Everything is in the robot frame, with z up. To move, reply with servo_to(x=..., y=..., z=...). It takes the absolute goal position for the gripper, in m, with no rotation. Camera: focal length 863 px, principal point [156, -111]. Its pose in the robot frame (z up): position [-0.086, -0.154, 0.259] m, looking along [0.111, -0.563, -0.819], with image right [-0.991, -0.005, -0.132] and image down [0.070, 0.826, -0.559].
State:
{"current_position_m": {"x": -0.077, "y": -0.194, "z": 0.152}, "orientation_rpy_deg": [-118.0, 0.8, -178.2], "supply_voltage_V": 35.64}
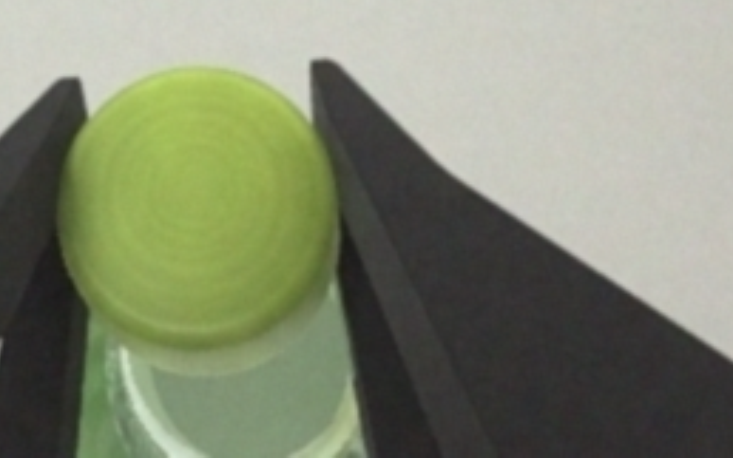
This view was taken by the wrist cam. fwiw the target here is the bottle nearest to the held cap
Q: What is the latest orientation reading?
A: [-118.0, 0.8, -178.2]

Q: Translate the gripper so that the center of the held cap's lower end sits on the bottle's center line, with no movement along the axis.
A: servo_to(x=-0.080, y=-0.184, z=0.152)
